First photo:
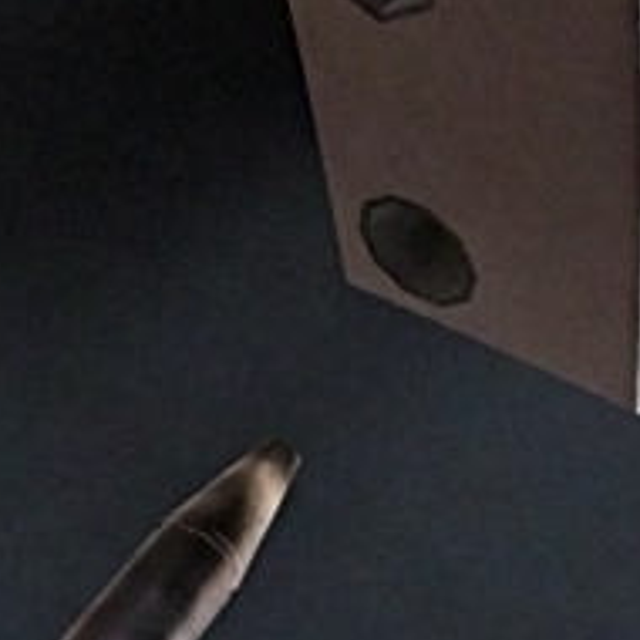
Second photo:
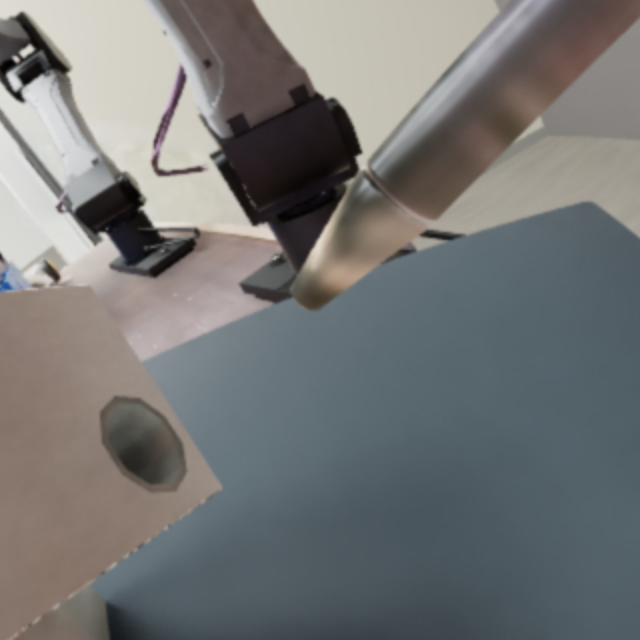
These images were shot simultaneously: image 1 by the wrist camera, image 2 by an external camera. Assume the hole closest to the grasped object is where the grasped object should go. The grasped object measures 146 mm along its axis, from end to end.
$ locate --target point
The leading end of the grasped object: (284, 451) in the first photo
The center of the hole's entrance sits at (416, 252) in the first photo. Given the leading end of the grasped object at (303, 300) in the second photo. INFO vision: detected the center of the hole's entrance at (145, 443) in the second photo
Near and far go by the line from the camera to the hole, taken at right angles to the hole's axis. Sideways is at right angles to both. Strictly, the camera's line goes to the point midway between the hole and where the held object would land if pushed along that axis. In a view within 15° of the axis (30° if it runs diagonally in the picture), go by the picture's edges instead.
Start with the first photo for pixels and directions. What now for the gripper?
Swing the grasped object's tail end 15° further from the camera, pivoting on its leading end. Shift the grasped object 3.4 mm to the left. Then guide it straight in.
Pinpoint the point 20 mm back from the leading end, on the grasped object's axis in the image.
(184, 573)
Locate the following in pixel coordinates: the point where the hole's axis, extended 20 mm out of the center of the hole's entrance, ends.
(315, 367)
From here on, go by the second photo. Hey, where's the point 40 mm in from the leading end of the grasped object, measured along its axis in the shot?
(535, 47)
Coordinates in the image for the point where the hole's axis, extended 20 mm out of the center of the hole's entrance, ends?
(249, 365)
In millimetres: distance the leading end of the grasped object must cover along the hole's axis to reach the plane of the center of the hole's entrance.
30.0 mm
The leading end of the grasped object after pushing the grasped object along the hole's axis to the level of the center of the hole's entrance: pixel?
(141, 423)
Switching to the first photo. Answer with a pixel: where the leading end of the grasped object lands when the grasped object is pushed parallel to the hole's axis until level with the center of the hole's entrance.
(439, 272)
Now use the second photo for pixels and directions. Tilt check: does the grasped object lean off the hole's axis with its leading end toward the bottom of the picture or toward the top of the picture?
Down
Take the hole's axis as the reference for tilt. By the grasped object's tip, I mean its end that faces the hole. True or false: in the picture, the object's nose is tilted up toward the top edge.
False
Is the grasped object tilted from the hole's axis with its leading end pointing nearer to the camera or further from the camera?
Further
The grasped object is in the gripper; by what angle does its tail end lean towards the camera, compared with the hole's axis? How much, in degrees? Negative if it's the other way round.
11
